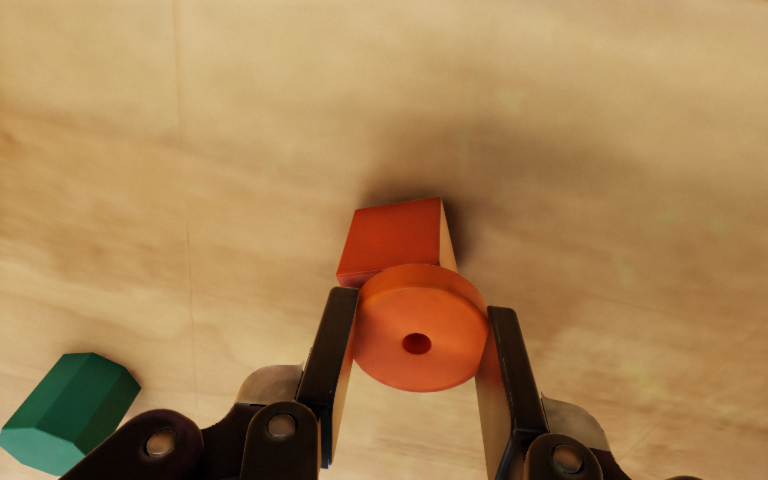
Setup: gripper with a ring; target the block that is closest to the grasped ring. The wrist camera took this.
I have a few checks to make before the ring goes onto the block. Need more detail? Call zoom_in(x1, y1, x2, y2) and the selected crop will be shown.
zoom_in(220, 110, 540, 430)
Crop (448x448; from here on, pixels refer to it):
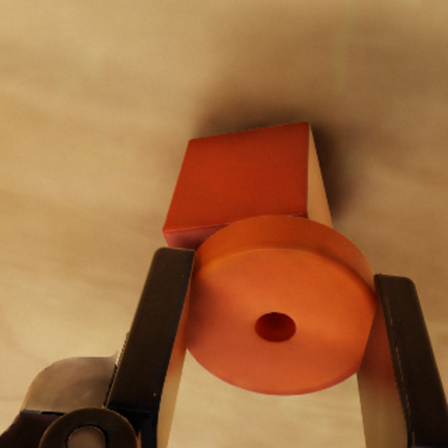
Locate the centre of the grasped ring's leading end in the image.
(279, 291)
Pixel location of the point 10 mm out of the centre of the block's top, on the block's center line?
(248, 323)
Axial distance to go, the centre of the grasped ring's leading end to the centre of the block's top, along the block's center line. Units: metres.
0.0018 m
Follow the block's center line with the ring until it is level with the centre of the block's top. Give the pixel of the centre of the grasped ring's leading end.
(279, 285)
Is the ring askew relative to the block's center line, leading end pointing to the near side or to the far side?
far side
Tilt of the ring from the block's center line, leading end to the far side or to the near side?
far side
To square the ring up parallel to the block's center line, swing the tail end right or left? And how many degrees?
left, 1°
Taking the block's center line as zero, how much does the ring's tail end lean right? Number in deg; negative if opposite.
1
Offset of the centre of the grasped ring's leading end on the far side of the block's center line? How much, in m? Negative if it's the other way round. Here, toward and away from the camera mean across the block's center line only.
-0.0007
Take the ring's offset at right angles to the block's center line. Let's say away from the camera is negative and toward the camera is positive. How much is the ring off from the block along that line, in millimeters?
+0.7 mm
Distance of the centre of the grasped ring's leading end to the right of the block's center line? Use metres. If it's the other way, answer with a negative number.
0.0054
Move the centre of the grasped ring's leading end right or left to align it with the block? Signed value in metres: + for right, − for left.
-0.0054
